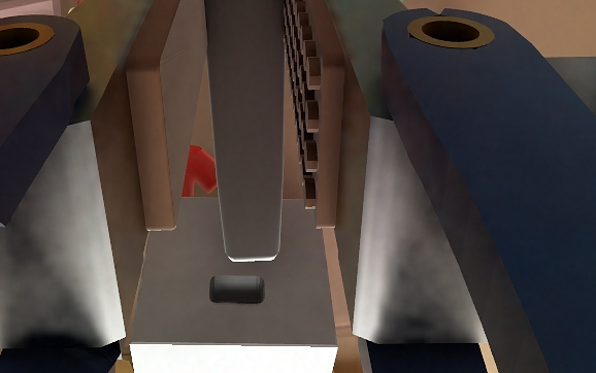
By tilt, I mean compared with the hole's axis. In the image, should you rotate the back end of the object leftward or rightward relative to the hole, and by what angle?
Rightward, 2.9°
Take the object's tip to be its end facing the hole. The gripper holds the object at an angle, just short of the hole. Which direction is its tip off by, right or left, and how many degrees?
Right, 2.9 degrees
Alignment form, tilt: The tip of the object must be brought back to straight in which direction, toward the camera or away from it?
The tip must be brought back 6.3° toward the camera.
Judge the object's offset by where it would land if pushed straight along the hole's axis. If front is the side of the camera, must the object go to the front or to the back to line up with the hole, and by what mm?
To the back, 3.7 mm.
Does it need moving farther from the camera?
Yes.
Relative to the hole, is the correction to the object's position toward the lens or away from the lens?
Away from the lens
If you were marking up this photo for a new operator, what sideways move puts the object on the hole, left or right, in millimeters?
Left, 3.9 mm
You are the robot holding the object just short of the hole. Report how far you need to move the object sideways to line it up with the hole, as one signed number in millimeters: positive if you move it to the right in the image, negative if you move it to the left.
-3.9 mm
